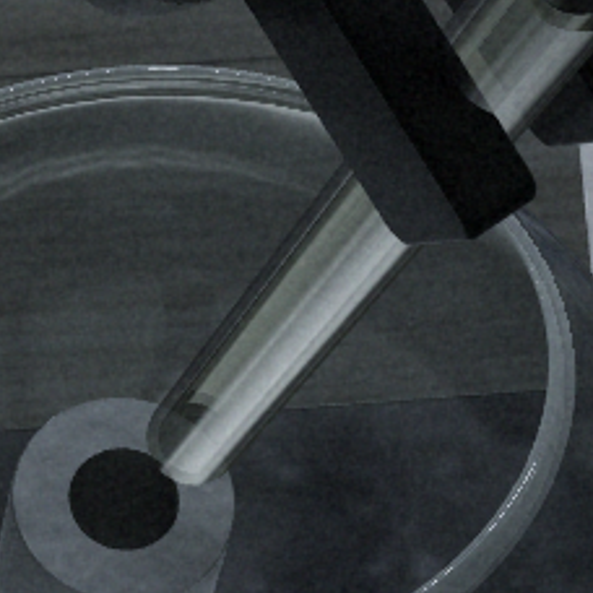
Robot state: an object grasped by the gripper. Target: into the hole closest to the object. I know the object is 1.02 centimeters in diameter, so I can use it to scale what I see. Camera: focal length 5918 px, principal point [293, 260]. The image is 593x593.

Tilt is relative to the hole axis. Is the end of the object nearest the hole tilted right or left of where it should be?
left
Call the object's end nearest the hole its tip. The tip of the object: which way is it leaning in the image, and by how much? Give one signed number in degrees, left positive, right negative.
5°
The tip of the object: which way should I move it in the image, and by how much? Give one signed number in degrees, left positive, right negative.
-5°
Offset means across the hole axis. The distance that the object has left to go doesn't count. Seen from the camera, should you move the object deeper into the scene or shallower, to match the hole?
Shallower
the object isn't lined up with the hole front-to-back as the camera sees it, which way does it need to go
forward, toward the camera
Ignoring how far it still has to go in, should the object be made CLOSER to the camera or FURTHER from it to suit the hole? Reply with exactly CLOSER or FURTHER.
CLOSER
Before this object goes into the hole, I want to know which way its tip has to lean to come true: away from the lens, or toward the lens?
Toward the lens
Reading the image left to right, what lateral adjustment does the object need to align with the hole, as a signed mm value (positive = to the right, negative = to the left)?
-5.5 mm
